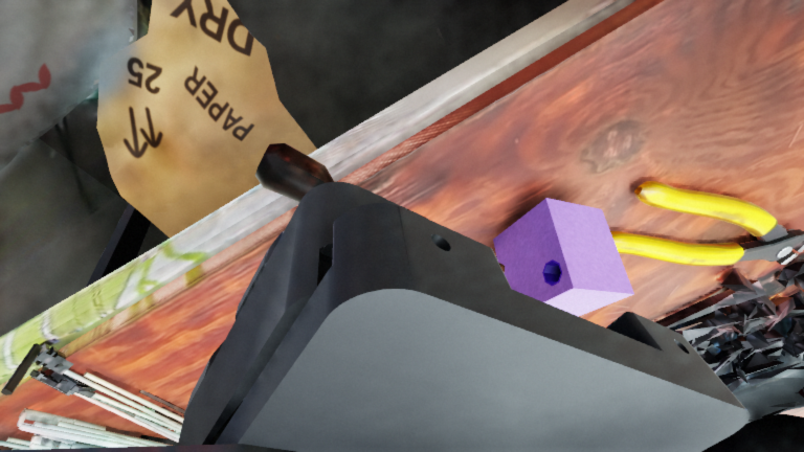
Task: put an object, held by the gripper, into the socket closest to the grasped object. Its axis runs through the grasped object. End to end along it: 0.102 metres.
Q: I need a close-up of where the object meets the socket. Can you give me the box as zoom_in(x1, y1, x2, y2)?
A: zoom_in(480, 220, 590, 330)
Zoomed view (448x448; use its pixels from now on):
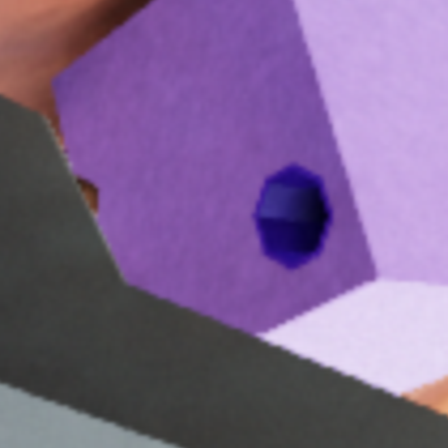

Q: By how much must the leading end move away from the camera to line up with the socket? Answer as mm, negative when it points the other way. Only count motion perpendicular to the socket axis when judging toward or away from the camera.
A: -0.5

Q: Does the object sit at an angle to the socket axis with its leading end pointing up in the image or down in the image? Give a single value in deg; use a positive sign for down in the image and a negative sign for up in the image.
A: 17
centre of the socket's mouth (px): (292, 216)
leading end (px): (75, 213)
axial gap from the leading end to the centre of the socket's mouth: 28.4 mm
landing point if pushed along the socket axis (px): (287, 236)
